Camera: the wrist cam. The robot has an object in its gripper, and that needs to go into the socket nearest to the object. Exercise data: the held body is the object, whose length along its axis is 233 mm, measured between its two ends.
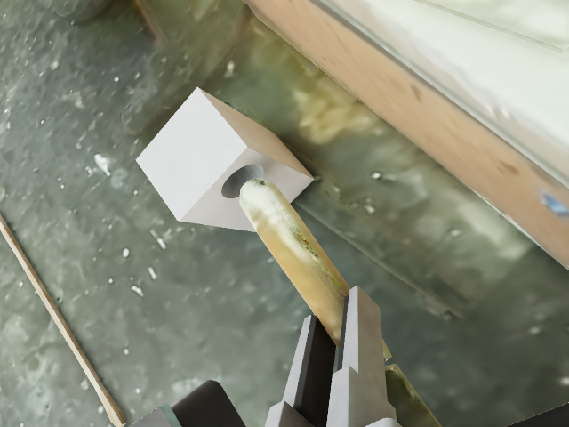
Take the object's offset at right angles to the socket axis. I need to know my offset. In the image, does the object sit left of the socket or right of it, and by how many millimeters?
Right of it, 1.9 mm

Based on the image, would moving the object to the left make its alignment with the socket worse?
No

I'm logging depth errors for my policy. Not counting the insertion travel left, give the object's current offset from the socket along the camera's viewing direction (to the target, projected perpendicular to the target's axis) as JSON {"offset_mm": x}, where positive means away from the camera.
{"offset_mm": -2.0}

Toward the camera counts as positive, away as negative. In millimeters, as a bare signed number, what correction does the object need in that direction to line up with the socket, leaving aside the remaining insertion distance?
-2.0

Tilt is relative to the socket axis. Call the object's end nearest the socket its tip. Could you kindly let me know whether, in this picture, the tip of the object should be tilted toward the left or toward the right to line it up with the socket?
The tip should be tilted toward the left.

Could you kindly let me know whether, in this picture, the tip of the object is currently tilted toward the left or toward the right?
The tip is tilted toward the right.

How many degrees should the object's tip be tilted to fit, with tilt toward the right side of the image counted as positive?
-4°
